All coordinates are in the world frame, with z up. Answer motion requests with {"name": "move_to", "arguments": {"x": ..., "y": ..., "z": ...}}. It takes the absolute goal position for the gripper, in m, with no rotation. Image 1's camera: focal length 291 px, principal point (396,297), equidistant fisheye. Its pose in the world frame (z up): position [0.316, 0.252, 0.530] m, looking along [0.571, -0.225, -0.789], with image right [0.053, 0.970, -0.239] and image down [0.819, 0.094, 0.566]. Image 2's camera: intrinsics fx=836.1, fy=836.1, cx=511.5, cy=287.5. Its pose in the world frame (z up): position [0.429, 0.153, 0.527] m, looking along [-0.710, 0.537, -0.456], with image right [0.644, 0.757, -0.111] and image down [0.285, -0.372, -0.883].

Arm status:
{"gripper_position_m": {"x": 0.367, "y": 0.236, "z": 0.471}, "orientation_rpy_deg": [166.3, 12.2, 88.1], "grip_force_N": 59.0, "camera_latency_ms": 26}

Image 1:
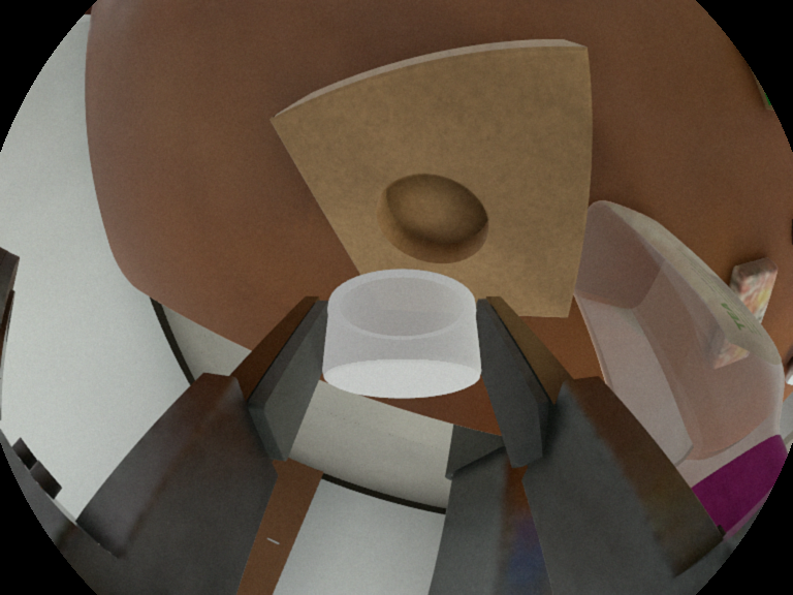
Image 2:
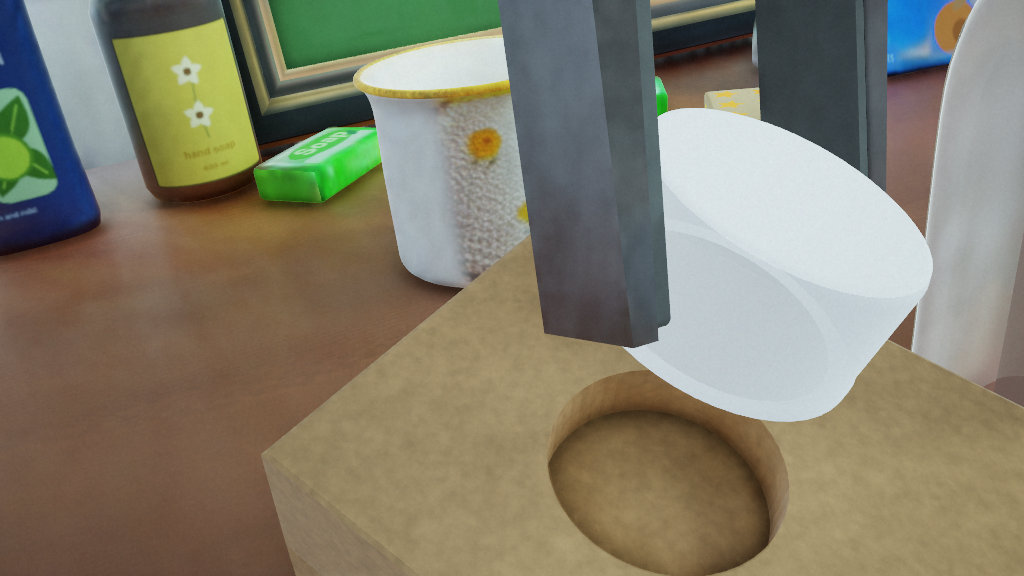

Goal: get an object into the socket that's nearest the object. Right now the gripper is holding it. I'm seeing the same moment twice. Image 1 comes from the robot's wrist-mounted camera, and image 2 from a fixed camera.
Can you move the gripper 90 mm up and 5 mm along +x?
{"name": "move_to", "arguments": {"x": 0.372, "y": 0.236, "z": 0.561}}
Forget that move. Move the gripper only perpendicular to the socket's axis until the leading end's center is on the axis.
{"name": "move_to", "arguments": {"x": 0.367, "y": 0.236, "z": 0.471}}
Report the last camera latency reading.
26 ms
